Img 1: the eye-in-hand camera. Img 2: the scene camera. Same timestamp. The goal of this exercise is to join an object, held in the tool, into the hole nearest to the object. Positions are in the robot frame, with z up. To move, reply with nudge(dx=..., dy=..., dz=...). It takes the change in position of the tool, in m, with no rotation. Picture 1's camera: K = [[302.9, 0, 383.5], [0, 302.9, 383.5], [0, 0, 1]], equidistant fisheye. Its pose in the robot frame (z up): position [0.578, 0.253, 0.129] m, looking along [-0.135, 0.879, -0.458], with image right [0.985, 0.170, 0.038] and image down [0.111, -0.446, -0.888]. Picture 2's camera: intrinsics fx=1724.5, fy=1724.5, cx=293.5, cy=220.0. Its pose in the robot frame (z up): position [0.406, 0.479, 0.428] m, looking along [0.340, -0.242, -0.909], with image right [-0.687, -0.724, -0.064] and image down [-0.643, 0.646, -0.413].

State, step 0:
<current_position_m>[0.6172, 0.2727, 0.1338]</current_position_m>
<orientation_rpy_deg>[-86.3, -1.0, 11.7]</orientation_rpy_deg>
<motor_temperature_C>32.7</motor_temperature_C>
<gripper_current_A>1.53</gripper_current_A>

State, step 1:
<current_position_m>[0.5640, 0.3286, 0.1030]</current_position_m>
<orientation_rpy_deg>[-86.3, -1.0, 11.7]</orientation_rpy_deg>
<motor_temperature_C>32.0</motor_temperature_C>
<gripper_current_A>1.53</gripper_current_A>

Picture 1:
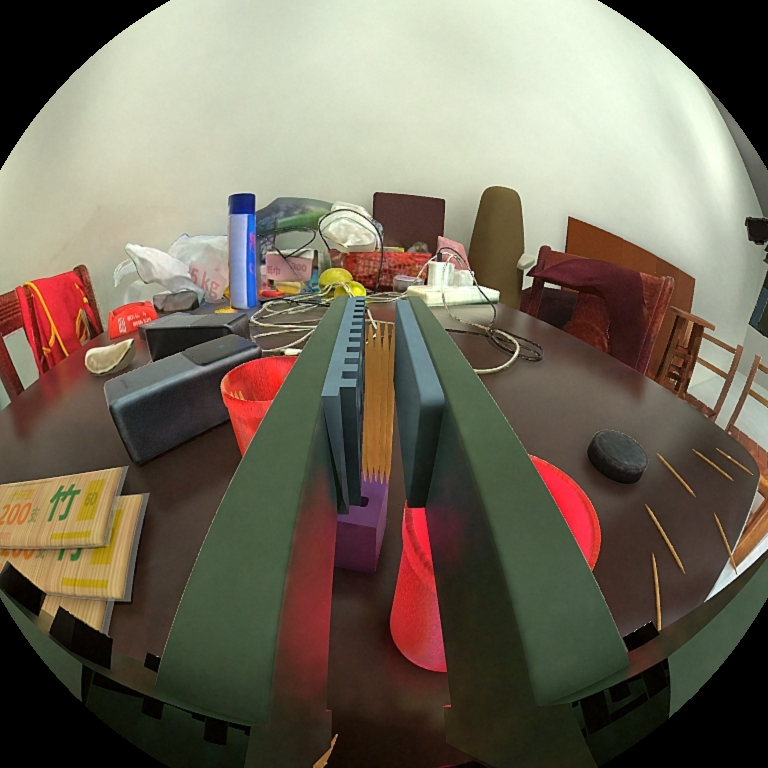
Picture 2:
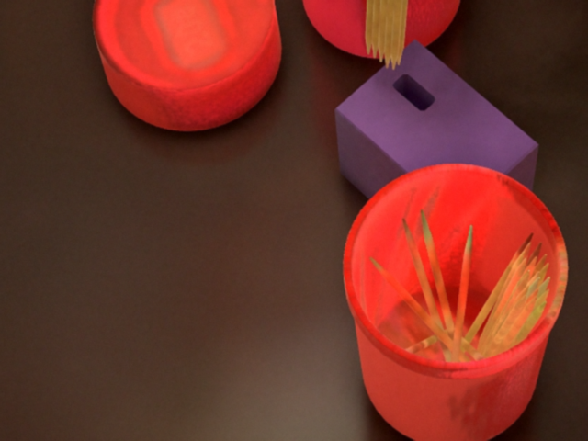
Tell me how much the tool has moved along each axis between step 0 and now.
[-0.0532, 0.0559, -0.0308]
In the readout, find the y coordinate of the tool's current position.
0.3286 m
